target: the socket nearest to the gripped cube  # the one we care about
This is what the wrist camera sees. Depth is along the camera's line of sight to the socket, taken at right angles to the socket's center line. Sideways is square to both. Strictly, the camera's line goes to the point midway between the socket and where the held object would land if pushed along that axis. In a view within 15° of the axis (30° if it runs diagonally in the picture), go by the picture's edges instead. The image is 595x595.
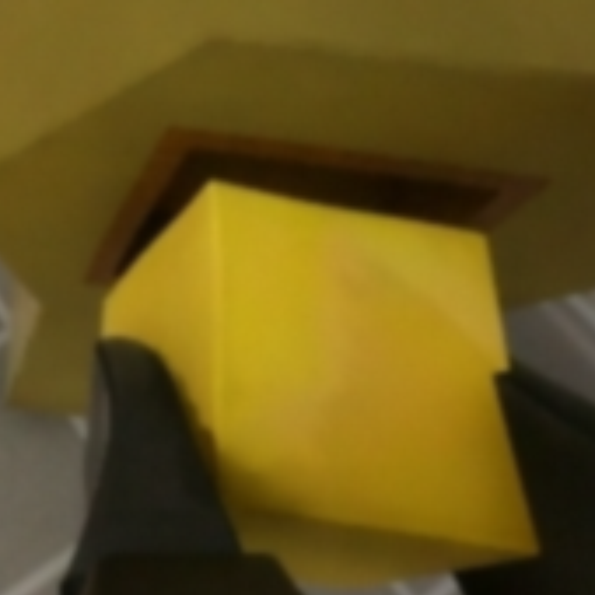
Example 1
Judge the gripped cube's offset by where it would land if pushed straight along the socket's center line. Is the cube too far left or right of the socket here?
left

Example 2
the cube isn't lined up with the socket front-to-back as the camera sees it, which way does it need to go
back, away from the camera

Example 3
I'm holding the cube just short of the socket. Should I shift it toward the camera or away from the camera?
I should shift it away from the camera.

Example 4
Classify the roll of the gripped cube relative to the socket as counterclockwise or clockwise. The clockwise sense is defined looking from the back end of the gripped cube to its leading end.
Clockwise

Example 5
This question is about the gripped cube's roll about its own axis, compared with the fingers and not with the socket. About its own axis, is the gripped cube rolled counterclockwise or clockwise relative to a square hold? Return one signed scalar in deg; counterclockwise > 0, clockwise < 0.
-9.3
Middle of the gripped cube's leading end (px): [275, 264]
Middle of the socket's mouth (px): [286, 238]
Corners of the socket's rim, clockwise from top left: [189, 147], [517, 187], [358, 308], [108, 277]
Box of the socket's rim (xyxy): [108, 147, 517, 308]
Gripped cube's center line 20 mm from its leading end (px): [290, 419]
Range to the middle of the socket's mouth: 14.4 cm
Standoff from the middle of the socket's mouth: 8 mm
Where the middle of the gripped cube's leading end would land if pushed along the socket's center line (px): [271, 211]
